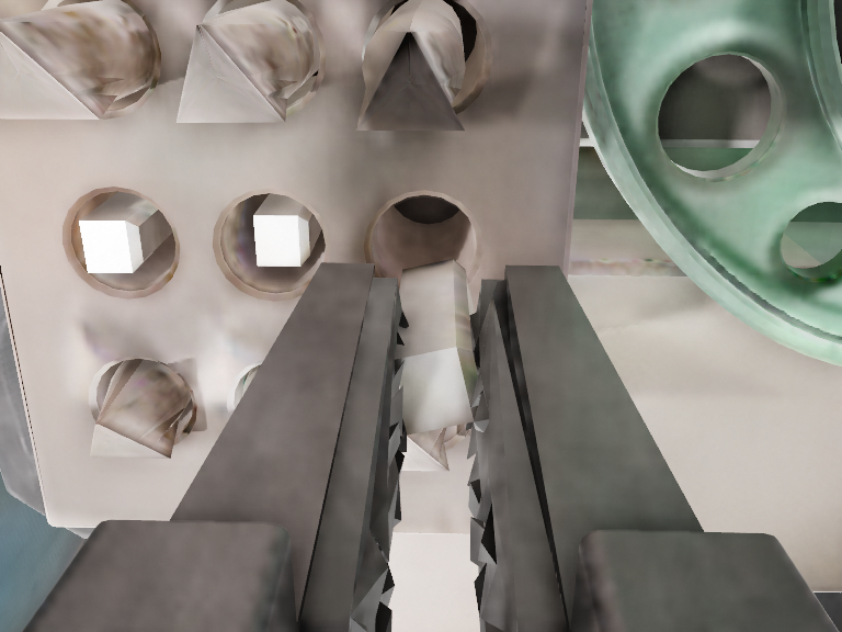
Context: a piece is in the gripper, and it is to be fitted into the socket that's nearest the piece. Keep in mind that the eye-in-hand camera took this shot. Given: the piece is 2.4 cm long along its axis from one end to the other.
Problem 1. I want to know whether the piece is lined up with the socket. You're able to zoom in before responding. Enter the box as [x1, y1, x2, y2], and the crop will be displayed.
[260, 140, 690, 570]
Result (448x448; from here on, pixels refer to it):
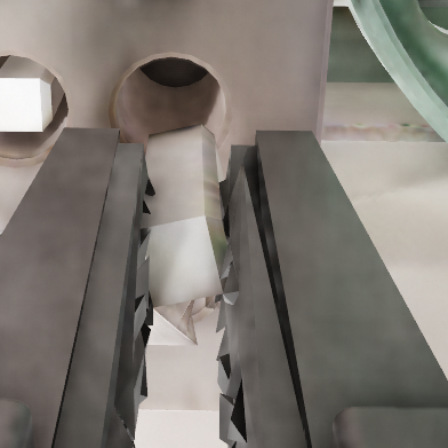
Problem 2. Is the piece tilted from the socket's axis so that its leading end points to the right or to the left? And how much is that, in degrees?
0 deg
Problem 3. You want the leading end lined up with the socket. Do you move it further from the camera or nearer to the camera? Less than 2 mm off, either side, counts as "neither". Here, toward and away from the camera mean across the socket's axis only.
neither
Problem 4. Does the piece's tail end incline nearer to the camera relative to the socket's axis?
yes
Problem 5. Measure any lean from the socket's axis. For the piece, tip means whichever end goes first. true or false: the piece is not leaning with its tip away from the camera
false
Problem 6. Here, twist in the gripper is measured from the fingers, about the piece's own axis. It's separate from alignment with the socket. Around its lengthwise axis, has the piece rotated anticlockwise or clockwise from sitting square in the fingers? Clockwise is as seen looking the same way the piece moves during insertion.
anticlockwise
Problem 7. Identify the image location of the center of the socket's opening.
(170, 112)
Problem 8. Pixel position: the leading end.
(187, 158)
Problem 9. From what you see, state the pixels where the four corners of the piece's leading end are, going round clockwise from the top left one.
(148, 134), (211, 121), (225, 180), (163, 193)
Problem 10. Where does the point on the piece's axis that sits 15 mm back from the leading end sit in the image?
(186, 216)
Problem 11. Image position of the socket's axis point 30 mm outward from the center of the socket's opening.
(161, 239)
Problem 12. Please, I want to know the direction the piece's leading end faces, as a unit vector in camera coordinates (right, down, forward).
[0.03, -0.33, 0.94]
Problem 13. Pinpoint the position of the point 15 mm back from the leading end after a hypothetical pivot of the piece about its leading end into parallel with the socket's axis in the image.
(186, 228)
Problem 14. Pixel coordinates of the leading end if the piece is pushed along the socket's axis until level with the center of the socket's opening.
(187, 116)
